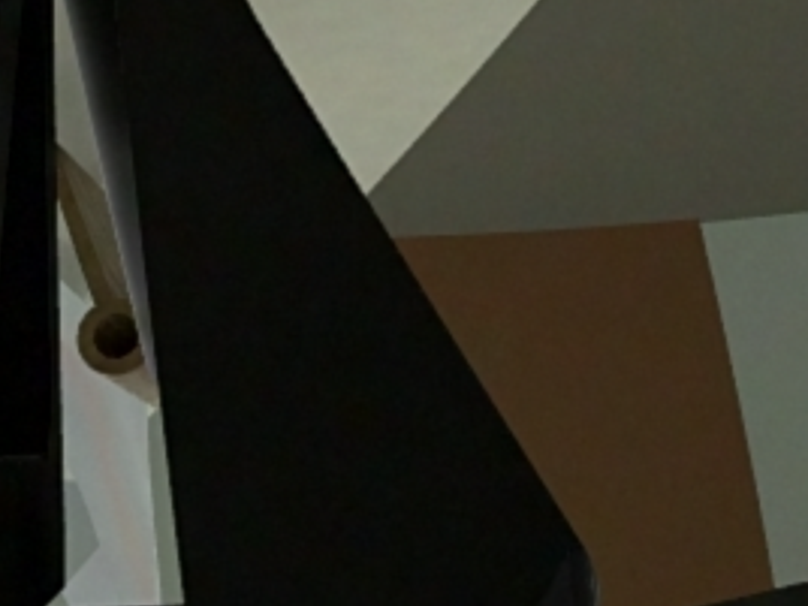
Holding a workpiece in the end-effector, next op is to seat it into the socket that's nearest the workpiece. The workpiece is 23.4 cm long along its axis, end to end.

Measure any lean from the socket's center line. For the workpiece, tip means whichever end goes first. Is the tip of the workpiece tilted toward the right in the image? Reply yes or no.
no
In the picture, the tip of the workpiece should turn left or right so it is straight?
right
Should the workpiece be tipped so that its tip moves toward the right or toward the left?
Its tip should move toward the right.
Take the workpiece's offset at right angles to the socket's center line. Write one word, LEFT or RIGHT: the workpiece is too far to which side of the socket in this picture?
RIGHT
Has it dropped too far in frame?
Yes
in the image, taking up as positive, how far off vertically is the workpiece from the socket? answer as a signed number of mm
-9 mm
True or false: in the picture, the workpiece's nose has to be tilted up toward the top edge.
True
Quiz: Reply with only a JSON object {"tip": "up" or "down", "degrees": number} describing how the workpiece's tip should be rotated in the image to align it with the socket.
{"tip": "up", "degrees": 3}
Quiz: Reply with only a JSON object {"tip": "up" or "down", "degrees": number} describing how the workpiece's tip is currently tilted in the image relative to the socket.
{"tip": "down", "degrees": 3}
